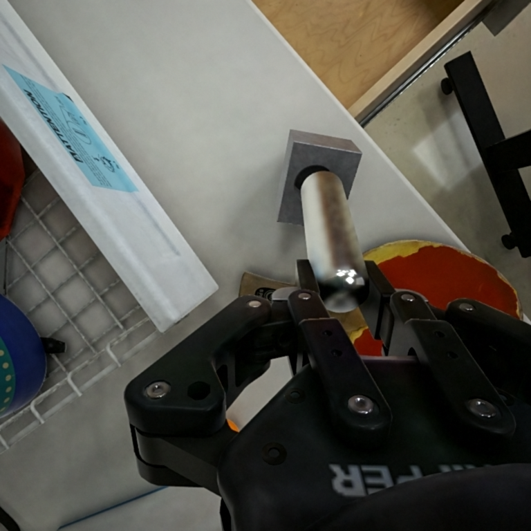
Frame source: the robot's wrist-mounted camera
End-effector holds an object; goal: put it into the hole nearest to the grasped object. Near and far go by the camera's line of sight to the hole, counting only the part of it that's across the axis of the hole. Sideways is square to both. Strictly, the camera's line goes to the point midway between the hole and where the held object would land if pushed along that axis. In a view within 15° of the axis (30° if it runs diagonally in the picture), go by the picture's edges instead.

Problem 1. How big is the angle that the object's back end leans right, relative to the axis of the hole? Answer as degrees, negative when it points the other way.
-5
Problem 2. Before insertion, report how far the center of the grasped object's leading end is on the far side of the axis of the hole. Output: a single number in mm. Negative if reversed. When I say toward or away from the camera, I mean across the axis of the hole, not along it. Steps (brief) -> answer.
Leading end at [321, 188], hole at [314, 185]
Gap along the axis ≈ 20.8 mm
Pushed straight in, it lands at [317, 178]
Its miss has a component of 5.8 px toward the camera
Scale that way ≈ 1.39 px/mm
Offset = 5.8 / 1.39 = 4.2 mm
Answer: -4.2
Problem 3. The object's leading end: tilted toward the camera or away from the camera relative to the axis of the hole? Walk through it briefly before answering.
Leading end at [321, 188]
50 mm back along its center line: [331, 238]
If it were straight, that would be at [334, 223]
The difference has a component of 13.6 px away from the camera
At about 1.7 px/mm, that's 13.6 / 1.7 = 8.0 mm
Its back end leans asin(8.0 / 50) = 9° that way, so its leading end points toward the camera
Answer: Toward
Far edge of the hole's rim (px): [320, 203]
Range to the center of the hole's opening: 24.4 cm
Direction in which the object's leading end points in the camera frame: [0.02, -0.68, 0.73]
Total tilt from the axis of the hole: 10 deg
